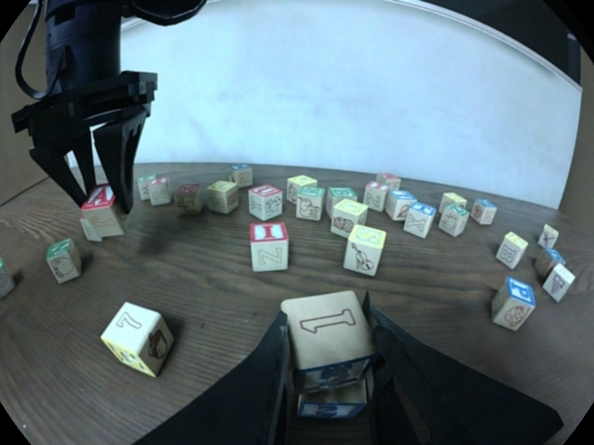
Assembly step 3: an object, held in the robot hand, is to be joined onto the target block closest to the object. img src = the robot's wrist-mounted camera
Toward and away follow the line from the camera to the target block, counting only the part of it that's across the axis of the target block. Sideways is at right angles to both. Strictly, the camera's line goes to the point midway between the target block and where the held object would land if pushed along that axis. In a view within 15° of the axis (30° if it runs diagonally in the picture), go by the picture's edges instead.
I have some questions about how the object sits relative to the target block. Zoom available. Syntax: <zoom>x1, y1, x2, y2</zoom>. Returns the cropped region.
<zoom>230, 270, 380, 420</zoom>
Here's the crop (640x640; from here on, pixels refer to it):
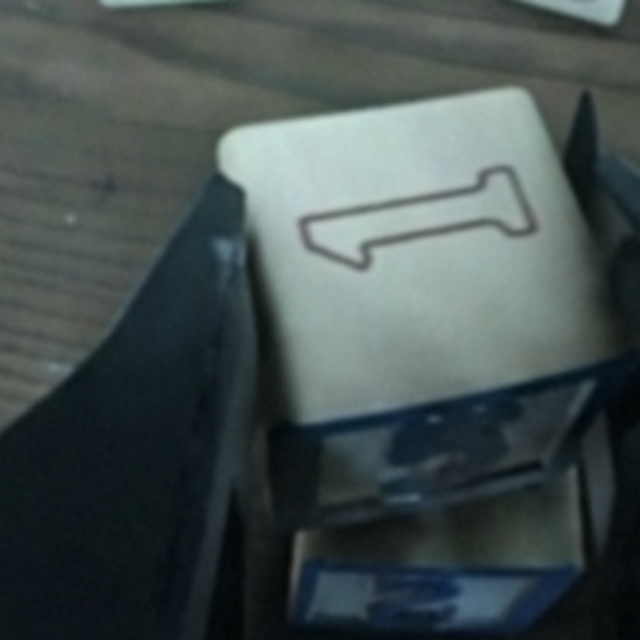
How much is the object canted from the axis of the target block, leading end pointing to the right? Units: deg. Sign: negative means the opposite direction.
1
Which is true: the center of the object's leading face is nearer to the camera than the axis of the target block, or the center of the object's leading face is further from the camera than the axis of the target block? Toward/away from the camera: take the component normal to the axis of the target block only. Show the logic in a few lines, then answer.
Leading end at (392, 384), target block at (448, 443)
Gap along the axis ≈ 6.4 mm
Pushed straight on, it lands at (385, 409)
Its miss has a component of 14.7 px further from the camera
Scale that way ≈ 7.82 px/mm
Offset = 14.7 / 7.82 = 1.9 mm
So: Further
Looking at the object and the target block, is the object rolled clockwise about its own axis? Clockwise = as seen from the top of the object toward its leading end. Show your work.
Across its leading end, its midline runs from (252, 406) to (525, 356)
Matched to the target block, that would run from (252, 375) to (531, 386)
So it's rolled about 15° anticlockwise
So: No
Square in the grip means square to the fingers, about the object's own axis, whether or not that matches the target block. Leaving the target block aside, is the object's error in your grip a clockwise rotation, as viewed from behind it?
No
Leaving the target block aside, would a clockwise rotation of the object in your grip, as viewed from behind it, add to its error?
No
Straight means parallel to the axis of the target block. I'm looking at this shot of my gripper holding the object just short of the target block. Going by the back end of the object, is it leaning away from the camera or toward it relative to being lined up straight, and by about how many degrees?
Toward the camera, 4°
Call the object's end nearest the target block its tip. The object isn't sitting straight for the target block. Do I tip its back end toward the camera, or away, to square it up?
Away
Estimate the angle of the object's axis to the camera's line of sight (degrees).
25
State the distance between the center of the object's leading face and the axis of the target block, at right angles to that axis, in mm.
8.0
